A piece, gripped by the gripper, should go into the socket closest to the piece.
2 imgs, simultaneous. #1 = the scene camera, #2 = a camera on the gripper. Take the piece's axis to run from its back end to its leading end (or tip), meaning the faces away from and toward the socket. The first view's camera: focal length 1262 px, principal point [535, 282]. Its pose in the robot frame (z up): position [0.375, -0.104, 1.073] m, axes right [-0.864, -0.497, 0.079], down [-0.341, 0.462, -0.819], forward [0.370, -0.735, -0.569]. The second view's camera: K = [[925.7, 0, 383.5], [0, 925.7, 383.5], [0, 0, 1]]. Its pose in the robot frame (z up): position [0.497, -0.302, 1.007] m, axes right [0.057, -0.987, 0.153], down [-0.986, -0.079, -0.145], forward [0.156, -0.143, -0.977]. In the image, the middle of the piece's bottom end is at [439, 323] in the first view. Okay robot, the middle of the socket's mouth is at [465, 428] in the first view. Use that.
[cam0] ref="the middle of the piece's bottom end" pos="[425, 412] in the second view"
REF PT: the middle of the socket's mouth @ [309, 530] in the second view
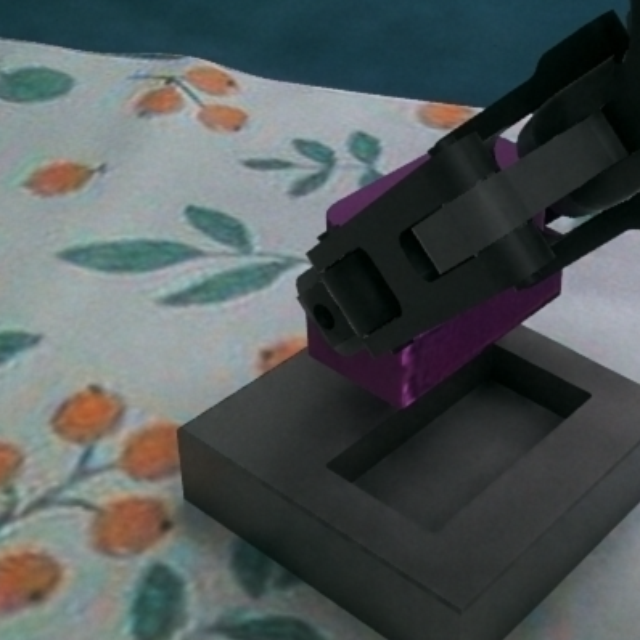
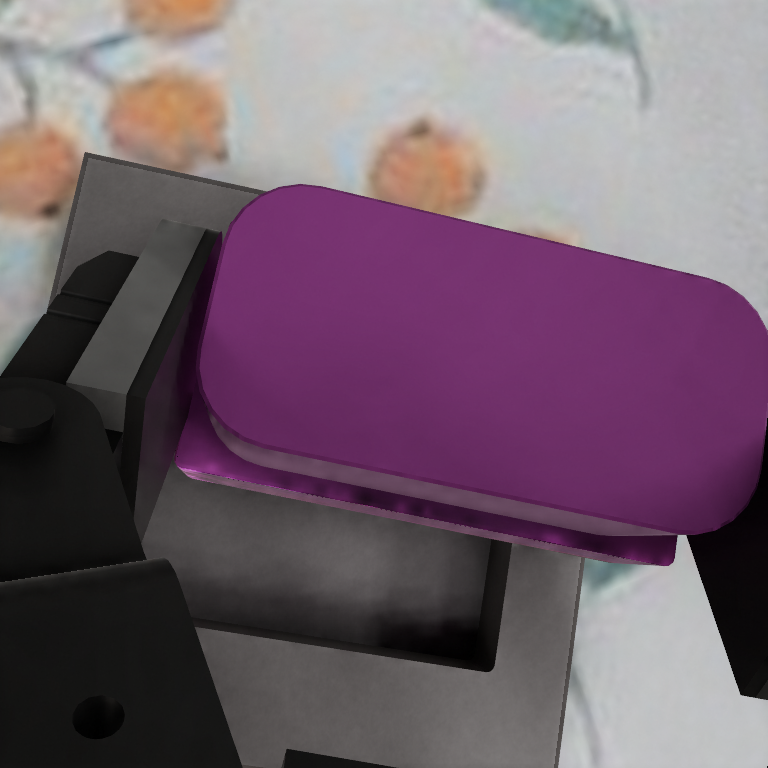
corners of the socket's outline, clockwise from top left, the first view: [323, 465], [491, 341], [593, 395], [432, 534]
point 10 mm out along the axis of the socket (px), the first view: [466, 398]
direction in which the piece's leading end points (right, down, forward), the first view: [-0.05, 0.82, 0.57]
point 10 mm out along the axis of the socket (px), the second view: [314, 531]
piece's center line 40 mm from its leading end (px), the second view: [495, 360]
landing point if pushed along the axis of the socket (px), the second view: [405, 424]
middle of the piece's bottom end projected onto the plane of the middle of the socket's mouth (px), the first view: [437, 373]
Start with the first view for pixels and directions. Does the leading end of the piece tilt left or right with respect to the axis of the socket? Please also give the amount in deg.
right, 1°
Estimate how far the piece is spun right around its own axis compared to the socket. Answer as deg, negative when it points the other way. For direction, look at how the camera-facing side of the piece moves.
-2
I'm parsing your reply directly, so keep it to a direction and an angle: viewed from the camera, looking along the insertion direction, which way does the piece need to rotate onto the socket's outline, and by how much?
counterclockwise 2°
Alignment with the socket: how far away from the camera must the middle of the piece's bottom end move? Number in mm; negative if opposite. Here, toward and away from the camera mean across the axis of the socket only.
-22
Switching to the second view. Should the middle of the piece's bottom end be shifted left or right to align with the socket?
left
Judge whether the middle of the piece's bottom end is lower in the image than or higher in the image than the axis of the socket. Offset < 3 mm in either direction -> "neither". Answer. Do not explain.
higher
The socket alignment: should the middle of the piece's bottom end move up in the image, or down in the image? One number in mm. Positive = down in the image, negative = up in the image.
+17
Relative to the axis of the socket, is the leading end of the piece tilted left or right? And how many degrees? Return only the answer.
right, 1°
